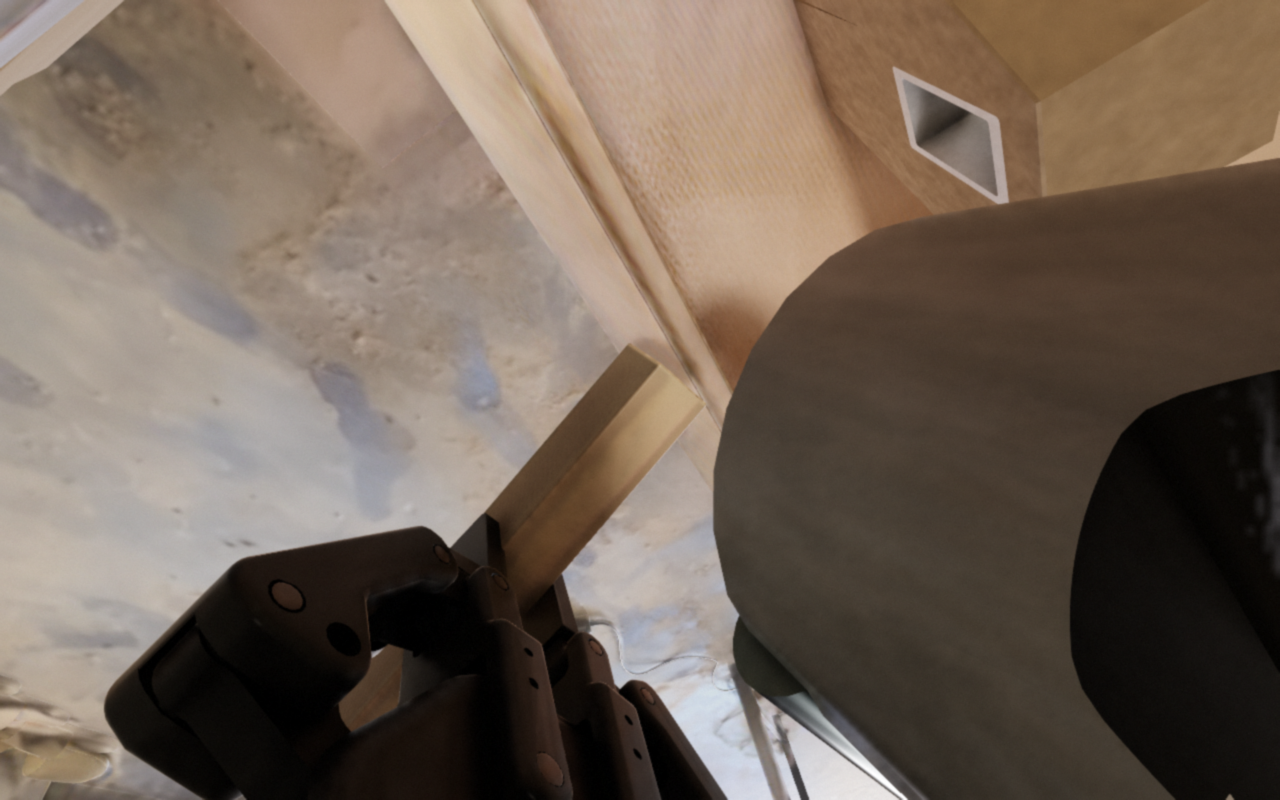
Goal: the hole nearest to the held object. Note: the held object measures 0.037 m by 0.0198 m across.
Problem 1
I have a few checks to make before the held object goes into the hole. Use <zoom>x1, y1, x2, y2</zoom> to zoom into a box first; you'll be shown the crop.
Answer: <zoom>410, 0, 1200, 790</zoom>
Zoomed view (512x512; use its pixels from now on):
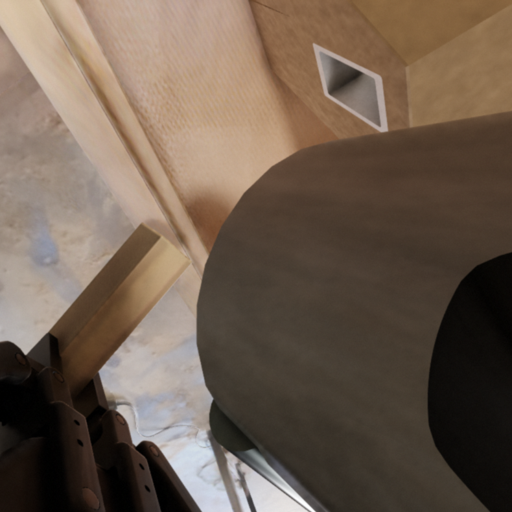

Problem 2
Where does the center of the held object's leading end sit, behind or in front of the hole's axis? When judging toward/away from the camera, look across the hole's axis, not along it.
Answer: Behind

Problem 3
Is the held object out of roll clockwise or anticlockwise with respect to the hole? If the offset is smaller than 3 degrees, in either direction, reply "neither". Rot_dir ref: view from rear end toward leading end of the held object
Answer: Anticlockwise

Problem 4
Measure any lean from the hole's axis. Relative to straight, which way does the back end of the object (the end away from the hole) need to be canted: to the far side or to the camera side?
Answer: Far side

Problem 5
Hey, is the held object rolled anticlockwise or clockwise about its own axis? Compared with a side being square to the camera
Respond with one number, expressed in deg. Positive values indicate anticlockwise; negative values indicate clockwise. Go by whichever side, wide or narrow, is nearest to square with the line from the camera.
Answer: -21

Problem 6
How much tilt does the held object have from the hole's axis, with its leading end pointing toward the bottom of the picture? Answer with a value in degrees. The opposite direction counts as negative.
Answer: -19

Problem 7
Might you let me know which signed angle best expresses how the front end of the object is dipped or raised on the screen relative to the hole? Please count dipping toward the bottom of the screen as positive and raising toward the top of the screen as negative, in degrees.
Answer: -19°

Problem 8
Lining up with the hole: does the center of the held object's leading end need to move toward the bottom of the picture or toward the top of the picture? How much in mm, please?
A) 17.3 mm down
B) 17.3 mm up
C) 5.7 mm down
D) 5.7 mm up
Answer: B

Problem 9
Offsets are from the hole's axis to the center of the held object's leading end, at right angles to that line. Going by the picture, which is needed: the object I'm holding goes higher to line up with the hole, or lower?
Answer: higher
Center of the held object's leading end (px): [165, 240]
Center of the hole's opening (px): [348, 87]
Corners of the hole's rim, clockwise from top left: [318, 50], [374, 78], [381, 128], [328, 94]
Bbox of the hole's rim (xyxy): [318, 50, 381, 128]
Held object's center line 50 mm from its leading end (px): [99, 318]
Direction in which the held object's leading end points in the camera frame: [0.65, -0.76, -0.02]
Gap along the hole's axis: 100.1 mm
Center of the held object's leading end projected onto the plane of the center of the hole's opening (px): [363, 125]
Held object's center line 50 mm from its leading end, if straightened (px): [81, 289]
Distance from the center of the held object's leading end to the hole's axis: 17.9 mm
